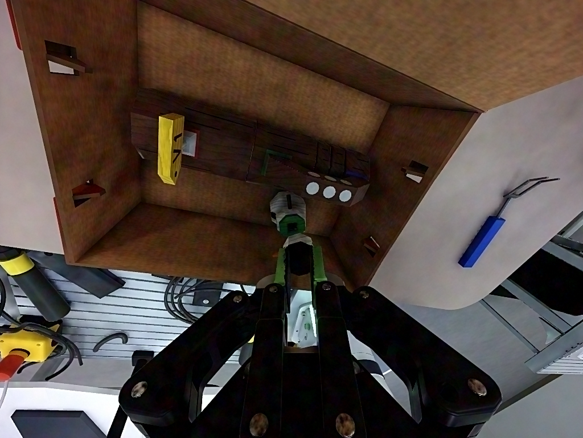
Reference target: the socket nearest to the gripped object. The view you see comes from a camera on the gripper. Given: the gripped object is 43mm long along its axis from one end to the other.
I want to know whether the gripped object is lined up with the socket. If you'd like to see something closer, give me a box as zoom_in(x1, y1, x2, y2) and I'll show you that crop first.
zoom_in(240, 190, 340, 290)
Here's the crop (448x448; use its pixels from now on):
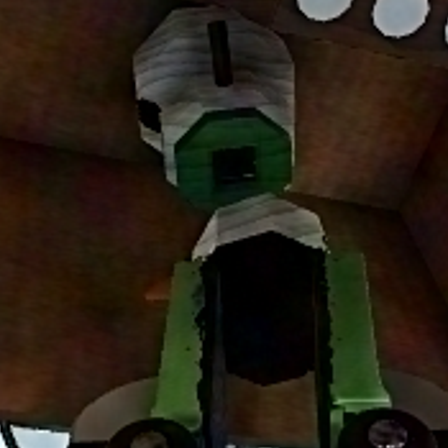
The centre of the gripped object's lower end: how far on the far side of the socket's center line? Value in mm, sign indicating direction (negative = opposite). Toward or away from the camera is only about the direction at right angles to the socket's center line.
+0.7
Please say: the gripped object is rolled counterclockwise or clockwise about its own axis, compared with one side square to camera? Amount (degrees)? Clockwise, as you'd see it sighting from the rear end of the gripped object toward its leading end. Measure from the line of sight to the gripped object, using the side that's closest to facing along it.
15° counterclockwise
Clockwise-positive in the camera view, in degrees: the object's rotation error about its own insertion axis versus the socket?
-16°
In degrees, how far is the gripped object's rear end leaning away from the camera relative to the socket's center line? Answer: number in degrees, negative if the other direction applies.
-6
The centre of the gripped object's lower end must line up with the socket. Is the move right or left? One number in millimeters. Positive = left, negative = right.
+2.8
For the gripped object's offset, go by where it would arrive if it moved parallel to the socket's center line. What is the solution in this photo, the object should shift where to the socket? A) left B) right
A
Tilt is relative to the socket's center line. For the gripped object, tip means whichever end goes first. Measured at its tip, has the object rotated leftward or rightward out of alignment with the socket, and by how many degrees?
Rightward, 6°
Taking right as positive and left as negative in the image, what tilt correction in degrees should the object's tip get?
-6°
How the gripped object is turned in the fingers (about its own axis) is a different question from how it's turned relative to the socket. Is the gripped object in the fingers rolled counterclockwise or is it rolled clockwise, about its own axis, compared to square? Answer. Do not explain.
Counterclockwise
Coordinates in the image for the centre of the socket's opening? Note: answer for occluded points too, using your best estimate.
[235, 169]
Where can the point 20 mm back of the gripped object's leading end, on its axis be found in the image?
[263, 263]
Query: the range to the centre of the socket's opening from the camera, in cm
20.6 cm
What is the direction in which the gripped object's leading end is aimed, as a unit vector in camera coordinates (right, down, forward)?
[-0.01, -0.44, 0.90]
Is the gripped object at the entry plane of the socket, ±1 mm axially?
No
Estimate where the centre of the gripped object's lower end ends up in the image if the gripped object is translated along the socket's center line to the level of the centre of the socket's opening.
[248, 168]
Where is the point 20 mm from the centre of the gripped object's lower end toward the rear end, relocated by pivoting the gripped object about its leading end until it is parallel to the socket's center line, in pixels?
[277, 269]
